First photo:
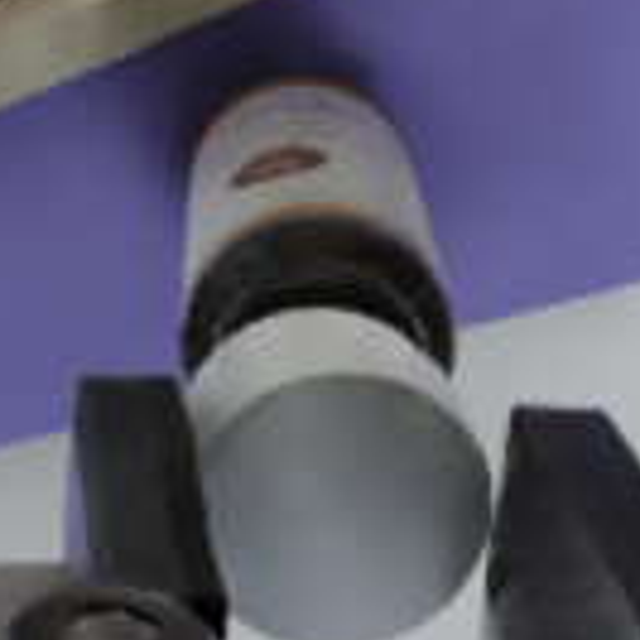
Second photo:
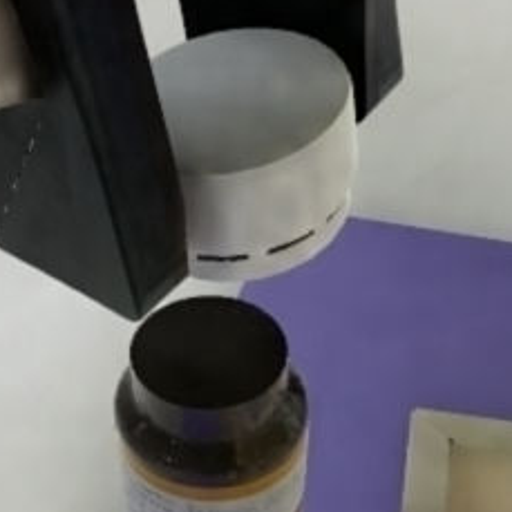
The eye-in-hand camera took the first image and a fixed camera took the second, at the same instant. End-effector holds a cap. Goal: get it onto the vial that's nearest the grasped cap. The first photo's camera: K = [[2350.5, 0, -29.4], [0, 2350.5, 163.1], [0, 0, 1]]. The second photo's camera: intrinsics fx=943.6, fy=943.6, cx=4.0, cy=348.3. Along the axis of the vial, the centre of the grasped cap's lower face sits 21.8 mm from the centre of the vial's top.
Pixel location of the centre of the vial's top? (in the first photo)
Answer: (321, 385)
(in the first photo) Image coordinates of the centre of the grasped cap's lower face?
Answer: (313, 438)
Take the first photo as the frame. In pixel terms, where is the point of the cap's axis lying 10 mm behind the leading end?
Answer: (332, 494)
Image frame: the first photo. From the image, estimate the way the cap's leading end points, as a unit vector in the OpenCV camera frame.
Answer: [0.01, -0.28, 0.96]
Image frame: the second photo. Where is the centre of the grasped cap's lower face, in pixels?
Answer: (239, 206)
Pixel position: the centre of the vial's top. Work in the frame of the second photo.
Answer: (207, 349)
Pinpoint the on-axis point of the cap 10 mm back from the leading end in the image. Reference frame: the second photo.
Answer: (229, 126)
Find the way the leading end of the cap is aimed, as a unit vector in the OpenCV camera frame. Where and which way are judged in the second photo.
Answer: [0.28, 0.63, 0.73]
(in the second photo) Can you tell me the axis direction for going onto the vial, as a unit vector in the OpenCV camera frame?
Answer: [0.18, 0.68, 0.71]
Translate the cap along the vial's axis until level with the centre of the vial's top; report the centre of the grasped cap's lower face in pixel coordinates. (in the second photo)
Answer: (240, 354)
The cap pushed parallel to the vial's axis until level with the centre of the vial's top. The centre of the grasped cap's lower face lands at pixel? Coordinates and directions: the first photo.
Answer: (304, 343)
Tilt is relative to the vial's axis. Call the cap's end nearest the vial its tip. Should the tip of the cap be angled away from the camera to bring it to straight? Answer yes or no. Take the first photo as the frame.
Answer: yes
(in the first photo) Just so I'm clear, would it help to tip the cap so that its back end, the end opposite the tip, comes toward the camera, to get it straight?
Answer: Yes
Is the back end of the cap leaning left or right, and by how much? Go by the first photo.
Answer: Right, 5.6°
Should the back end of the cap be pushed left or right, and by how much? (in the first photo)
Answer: Left, 5.6°
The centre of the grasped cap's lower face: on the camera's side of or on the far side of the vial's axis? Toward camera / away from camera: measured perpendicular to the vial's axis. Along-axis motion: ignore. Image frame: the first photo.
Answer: Camera's side
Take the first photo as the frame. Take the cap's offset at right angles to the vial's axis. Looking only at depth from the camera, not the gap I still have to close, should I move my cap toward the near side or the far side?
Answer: Toward the far side.
